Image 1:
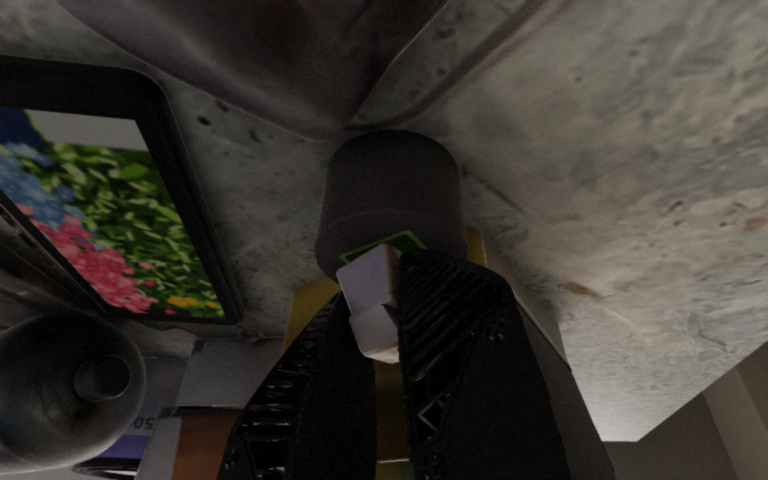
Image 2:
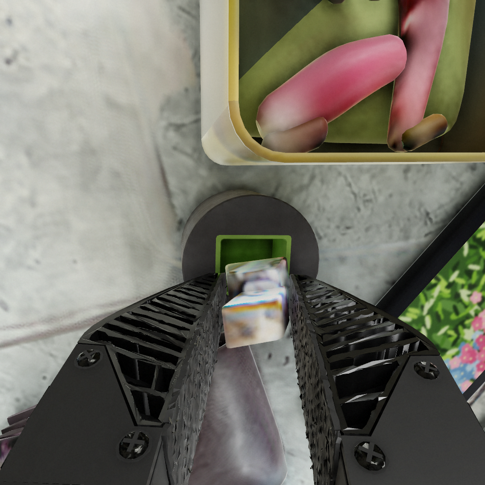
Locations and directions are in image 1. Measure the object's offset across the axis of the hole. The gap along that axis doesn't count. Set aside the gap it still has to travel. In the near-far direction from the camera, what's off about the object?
It's too near the camera.

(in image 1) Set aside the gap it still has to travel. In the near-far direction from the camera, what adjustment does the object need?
Move it farther from the camera.

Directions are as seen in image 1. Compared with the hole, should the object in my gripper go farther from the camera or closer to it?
It should go farther from the camera.

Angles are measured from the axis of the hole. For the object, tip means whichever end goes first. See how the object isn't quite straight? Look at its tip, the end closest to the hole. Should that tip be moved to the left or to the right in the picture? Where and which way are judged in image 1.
Right

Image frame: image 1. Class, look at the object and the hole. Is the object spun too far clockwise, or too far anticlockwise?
anticlockwise

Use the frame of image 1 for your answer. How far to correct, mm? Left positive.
-4.2 mm

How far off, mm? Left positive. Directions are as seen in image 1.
4.2 mm

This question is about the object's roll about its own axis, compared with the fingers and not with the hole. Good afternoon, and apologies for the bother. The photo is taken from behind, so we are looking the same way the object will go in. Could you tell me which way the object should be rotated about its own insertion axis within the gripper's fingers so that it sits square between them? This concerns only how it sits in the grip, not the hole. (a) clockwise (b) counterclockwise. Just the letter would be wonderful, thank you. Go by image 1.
a

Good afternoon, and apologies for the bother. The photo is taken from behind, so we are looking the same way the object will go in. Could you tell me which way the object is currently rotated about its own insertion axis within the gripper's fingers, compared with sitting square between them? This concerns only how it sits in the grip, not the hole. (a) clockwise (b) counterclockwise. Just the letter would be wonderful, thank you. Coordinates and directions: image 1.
b

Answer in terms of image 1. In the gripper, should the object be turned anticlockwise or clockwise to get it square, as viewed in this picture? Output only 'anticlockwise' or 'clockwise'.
clockwise
